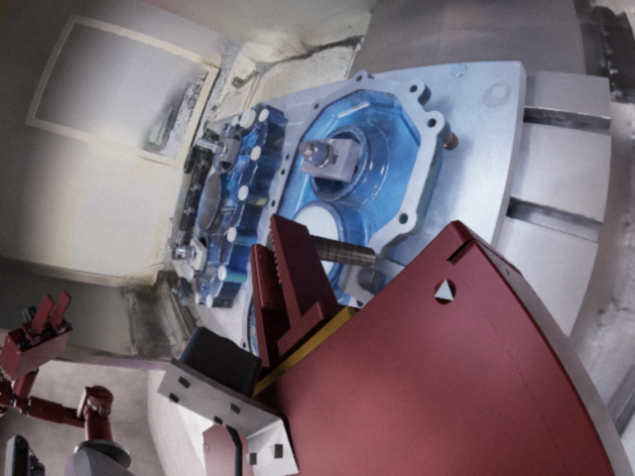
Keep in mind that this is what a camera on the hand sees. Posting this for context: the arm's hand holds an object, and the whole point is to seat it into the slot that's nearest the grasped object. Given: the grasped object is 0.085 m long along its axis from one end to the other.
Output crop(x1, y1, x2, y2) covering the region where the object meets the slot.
crop(310, 170, 470, 330)
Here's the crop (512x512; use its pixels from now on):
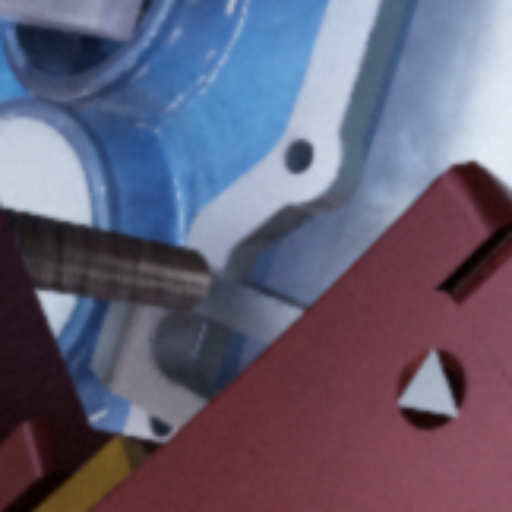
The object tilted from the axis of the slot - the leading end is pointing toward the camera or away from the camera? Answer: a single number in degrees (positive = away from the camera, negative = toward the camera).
+0.5
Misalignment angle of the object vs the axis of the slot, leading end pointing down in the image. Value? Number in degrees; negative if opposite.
-0.7
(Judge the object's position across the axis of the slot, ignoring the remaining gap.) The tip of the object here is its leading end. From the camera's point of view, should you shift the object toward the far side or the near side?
The near side
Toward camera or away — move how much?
6.2 mm toward the camera.
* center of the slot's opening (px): (224, 367)
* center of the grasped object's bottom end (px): (185, 279)
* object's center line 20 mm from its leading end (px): (129, 269)
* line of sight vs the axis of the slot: 35.5 degrees
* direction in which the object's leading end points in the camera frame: [0.74, 0.16, 0.66]
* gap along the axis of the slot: 12.6 mm
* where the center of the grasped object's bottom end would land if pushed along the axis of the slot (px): (216, 285)
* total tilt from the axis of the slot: 0.9 degrees
